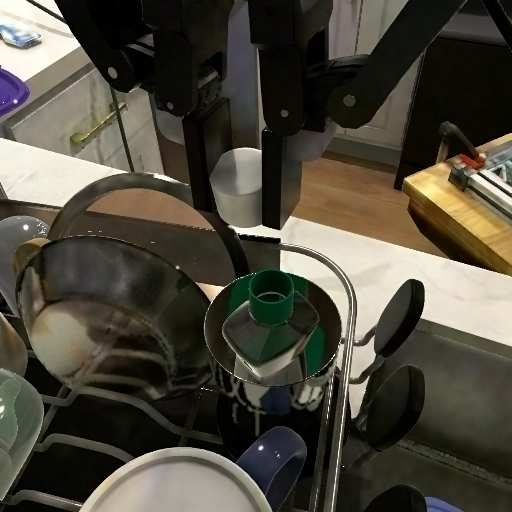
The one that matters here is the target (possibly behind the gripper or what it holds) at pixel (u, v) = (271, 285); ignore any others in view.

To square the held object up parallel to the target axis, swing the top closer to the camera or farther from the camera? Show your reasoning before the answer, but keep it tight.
Bottom at (247, 203)
10 mm back along its center line: (244, 185)
If it were straight, that would be at (246, 182)
The difference has a component of 3.0 px closer to the camera
At about 1.73 px/mm, that's 3.0 / 1.73 = 1.7 mm
Its top leans asin(1.7 / 10) = 10° that way, so its bottom points farther from the camera
Answer: Farther
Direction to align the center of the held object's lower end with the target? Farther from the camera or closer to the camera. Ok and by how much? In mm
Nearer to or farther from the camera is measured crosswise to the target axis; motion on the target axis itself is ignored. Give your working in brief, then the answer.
Bottom at (247, 203), target at (271, 285)
Gap along the axis ≈ 46.5 mm
Pushed straight on, it lands at (251, 282)
Its miss has a component of 3.8 px farther from the camera
Scale that way ≈ 1.72 px/mm
Offset = 3.8 / 1.72 = 2.2 mm
Answer: Closer, 2.2 mm
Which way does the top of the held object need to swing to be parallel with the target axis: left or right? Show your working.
Bottom at (247, 203)
10 mm back along its center line: (244, 185)
If it were straight, that would be at (246, 182)
The difference has a component of 2.3 px left
At about 2.77 px/mm, that's 2.3 / 2.77 = 0.8 mm
Its top leans asin(0.8 / 10) = 5° that way, so its bottom points right
Answer: Right
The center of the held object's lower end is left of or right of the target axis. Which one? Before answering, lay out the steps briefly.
Bottom at (247, 203), target at (271, 285)
Gap along the axis ≈ 46.5 mm
Pushed straight on, it lands at (251, 282)
Its miss has a component of 19.5 px left
Scale that way ≈ 2.23 px/mm
Offset = 19.5 / 2.23 = 8.7 mm
Answer: Left
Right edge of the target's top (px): (294, 285)
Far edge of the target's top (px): (270, 268)
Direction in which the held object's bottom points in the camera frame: [0.11, 0.54, 0.83]
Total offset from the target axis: 9.0 mm
